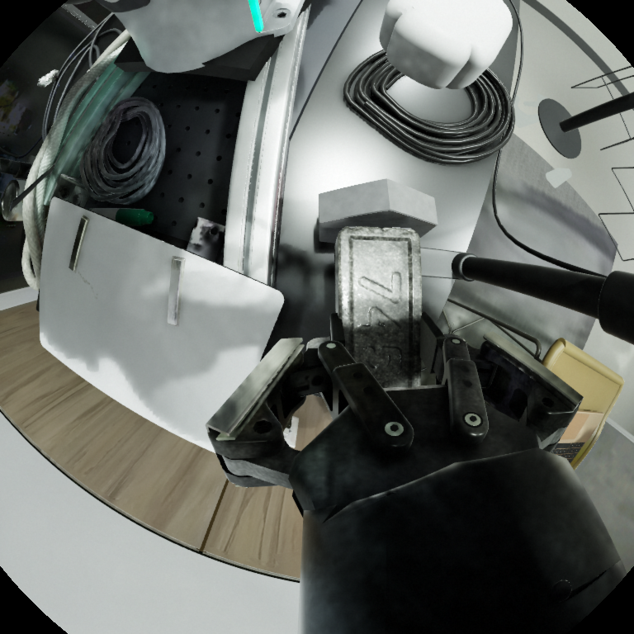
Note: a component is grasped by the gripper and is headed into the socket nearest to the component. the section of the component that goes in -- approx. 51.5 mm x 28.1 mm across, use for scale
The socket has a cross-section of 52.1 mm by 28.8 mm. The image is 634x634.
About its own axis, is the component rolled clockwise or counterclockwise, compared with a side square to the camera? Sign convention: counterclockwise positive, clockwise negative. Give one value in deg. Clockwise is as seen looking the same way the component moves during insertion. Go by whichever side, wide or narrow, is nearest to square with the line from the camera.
-12
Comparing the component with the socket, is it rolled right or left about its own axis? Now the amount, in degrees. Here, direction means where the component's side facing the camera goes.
0 degrees
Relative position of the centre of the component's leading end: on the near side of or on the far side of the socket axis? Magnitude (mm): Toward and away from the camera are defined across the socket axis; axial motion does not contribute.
Unclear from this view: probably between 36.0 mm to the near side and 24.0 mm to the near side. I'd look again from closer, or from another side.
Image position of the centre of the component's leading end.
[374, 231]
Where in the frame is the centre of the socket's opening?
[374, 232]
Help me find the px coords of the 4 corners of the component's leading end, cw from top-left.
[341, 224], [414, 226], [401, 237], [338, 236]
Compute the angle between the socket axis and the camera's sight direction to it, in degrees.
74
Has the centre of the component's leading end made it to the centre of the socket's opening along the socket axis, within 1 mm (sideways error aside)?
no
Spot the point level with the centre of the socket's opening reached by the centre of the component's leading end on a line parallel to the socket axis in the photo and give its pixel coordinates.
[374, 219]
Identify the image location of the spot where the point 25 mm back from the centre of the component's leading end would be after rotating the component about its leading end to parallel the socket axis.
[377, 269]
